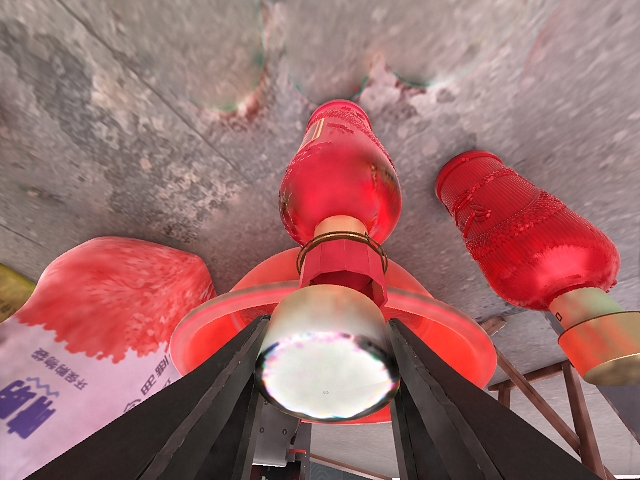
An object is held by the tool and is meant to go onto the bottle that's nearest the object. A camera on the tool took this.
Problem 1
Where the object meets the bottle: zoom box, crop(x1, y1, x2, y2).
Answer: crop(240, 210, 480, 450)
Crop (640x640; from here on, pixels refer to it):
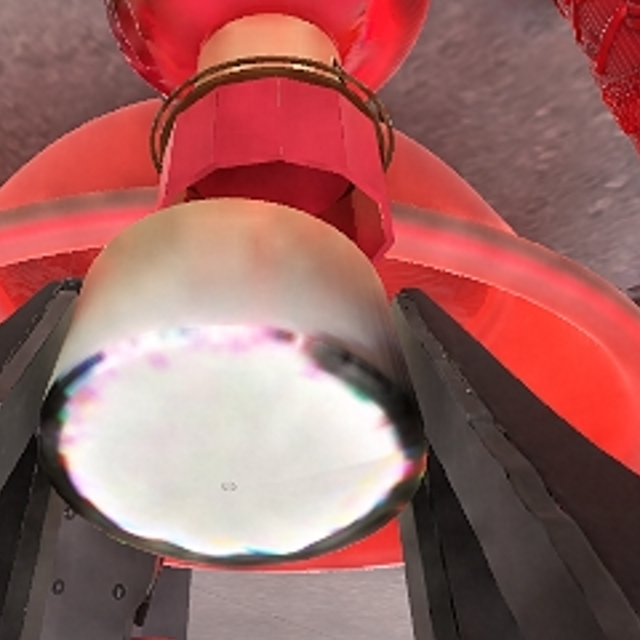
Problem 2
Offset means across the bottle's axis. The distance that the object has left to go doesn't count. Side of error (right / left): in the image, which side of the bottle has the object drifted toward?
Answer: Left
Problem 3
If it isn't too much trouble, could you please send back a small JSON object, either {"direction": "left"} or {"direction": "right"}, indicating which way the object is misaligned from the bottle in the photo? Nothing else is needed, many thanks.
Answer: {"direction": "left"}
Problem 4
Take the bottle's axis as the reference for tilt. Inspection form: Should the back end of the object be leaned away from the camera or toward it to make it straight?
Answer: The back end should be leaned 13° away from the camera.
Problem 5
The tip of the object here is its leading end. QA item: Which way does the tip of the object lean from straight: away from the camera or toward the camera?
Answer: The tip leans 13° away from the camera.
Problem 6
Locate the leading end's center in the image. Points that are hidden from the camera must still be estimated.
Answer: (232, 317)
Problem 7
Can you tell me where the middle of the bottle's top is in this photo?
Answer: (272, 237)
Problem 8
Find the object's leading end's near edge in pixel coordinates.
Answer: (229, 194)
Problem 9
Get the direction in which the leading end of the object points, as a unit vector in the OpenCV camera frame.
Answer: [0.05, -0.46, 0.89]
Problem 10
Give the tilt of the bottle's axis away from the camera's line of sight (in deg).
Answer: 54
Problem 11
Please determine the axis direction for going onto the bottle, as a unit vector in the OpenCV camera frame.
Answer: [0.05, -0.64, 0.76]
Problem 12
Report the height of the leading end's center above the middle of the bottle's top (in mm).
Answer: 15
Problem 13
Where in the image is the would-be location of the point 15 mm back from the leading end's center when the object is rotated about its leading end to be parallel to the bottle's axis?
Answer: (229, 423)
